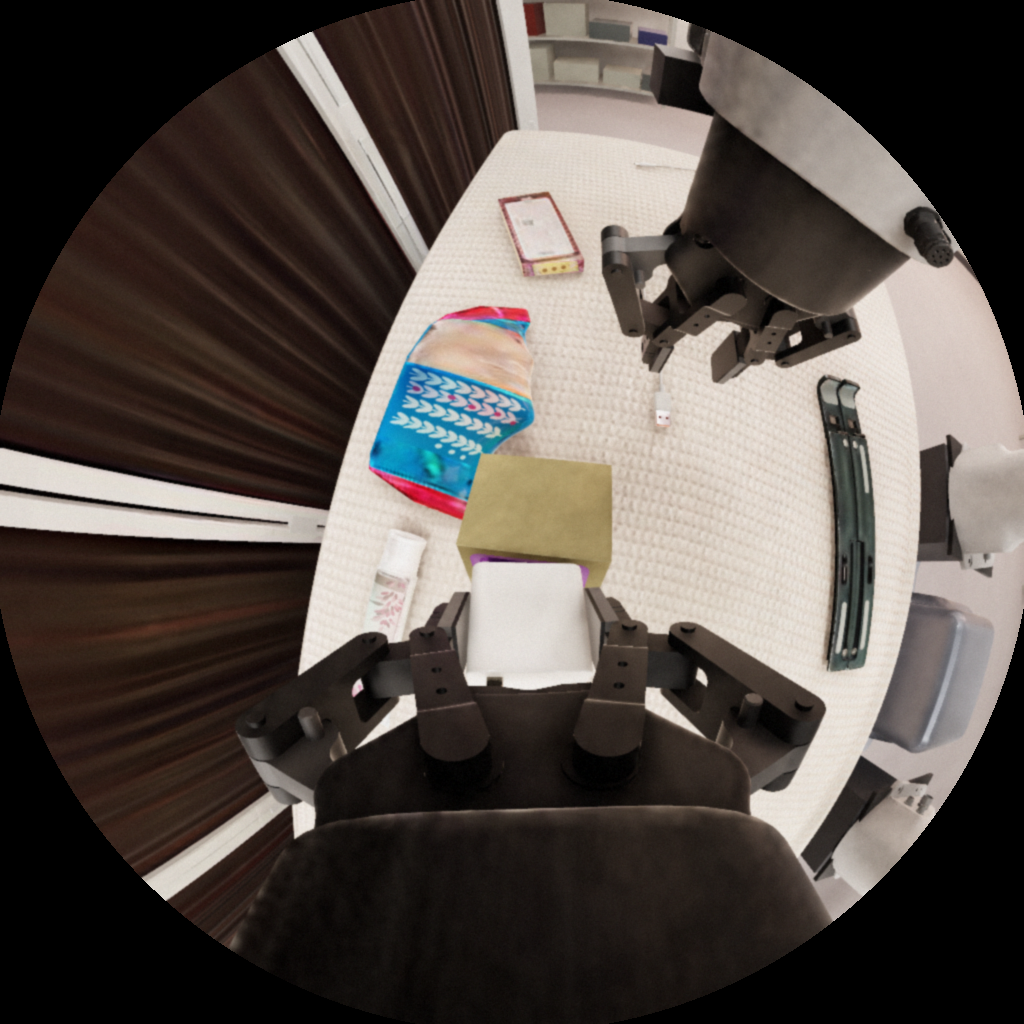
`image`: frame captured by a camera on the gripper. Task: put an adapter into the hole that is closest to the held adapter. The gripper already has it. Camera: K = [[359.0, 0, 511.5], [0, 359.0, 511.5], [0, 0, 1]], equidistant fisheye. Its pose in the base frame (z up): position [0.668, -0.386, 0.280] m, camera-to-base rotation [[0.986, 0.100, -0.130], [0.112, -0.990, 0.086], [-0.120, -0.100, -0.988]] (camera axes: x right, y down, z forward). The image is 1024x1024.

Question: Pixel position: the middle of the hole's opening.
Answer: (529, 574)
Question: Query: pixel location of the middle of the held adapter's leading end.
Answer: (525, 578)
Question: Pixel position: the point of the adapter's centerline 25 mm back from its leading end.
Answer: (527, 627)
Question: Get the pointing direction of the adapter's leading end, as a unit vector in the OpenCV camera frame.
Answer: [0.00, -0.74, 0.68]
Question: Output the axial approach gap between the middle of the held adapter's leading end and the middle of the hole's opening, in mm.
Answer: 11
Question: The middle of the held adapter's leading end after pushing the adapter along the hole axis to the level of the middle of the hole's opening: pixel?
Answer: (528, 557)
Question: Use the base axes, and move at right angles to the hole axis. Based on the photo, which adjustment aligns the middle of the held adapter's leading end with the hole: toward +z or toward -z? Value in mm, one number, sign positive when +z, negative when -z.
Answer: -16
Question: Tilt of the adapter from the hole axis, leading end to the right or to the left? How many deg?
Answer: 9 degrees left
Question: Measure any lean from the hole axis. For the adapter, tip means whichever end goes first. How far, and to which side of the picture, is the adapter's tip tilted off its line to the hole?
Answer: 9° to the left
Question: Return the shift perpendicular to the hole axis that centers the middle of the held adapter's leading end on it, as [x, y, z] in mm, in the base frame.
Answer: [0.0, -9.0, -16.5]
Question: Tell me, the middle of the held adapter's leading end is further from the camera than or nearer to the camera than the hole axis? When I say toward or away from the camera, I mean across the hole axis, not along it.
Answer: nearer
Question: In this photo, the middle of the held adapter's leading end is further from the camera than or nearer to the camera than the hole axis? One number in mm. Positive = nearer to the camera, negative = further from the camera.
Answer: 19
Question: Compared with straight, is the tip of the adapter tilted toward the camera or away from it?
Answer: The tip is tilted 9° away from the camera.
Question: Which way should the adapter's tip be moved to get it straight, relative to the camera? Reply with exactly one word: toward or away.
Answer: toward
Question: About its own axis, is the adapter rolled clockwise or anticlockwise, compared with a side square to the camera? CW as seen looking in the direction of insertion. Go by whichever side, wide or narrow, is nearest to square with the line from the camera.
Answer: clockwise
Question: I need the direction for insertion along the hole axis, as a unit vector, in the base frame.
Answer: [0.00, 0.88, -0.48]
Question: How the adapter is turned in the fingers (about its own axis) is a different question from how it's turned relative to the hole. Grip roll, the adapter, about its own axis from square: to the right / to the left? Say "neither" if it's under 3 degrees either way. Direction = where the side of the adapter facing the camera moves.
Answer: right
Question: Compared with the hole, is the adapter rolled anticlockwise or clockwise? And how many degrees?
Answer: 5 degrees clockwise
